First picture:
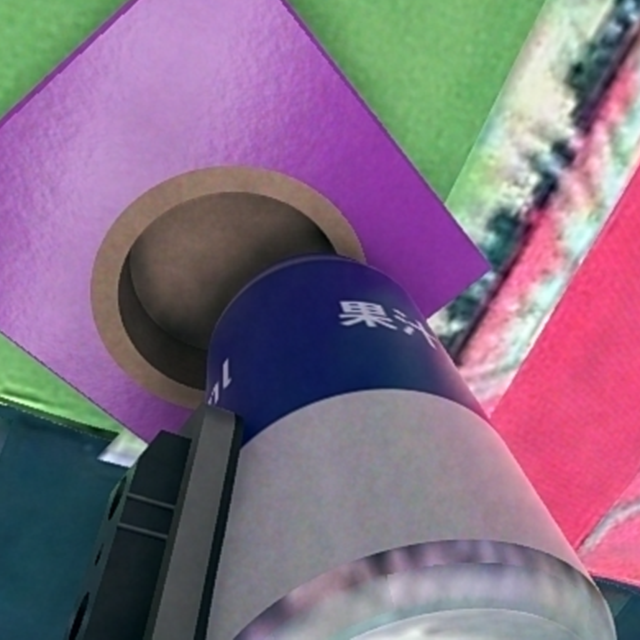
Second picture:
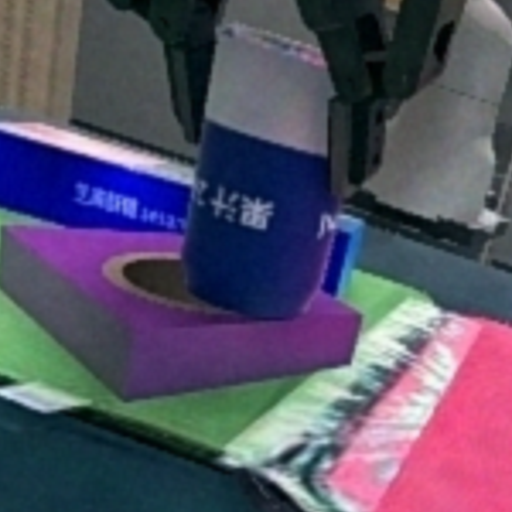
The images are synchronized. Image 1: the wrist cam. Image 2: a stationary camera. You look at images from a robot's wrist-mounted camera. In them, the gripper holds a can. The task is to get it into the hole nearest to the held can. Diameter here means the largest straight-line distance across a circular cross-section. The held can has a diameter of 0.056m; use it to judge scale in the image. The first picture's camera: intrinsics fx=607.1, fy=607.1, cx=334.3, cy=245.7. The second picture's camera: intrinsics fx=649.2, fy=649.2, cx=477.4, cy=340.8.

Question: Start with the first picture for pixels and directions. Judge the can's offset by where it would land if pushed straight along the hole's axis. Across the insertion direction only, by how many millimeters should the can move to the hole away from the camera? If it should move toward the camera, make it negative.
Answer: -14 mm
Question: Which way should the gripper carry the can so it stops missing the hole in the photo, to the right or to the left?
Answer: It should carry it to the left.
